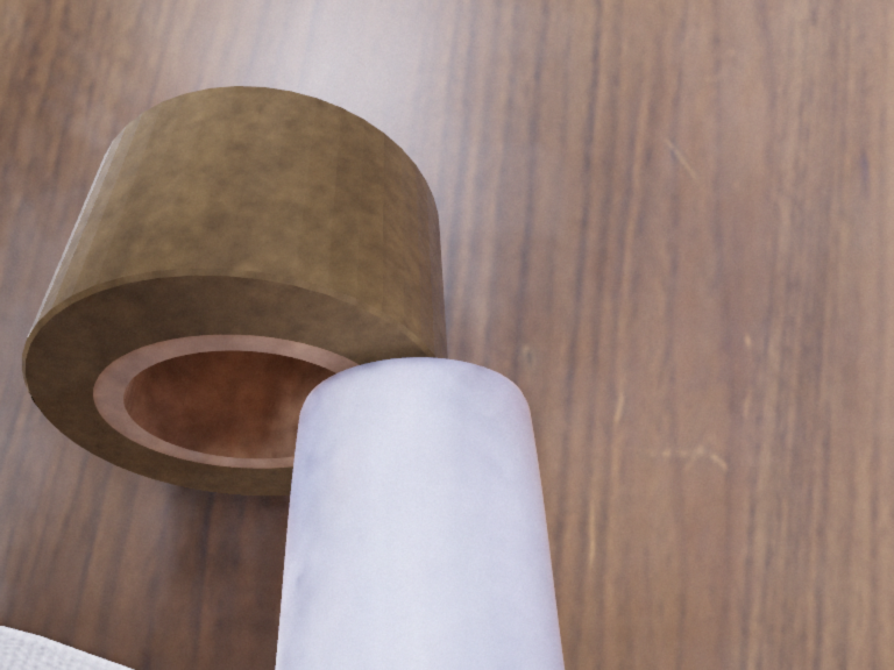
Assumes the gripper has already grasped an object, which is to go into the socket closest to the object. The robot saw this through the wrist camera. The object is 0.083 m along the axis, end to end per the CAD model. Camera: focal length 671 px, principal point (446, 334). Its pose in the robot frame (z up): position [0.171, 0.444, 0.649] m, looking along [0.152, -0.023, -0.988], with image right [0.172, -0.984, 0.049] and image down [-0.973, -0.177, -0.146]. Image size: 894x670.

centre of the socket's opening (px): (249, 411)
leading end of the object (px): (415, 411)
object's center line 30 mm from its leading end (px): (419, 611)
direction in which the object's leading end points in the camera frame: [-0.05, -0.78, 0.62]
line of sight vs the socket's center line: 59 degrees
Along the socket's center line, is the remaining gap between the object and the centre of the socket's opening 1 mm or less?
yes
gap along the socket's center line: 0.4 mm
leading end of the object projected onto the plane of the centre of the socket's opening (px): (415, 408)
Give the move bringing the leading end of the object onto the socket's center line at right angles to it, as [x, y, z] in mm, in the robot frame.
[-4.8, 25.0, 0.6]
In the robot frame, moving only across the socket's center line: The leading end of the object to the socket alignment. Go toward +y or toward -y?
+y
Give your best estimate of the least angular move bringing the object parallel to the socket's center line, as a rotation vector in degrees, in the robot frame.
[0, 0, 0]
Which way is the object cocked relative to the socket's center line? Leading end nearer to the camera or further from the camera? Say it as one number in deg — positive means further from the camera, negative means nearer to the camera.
0
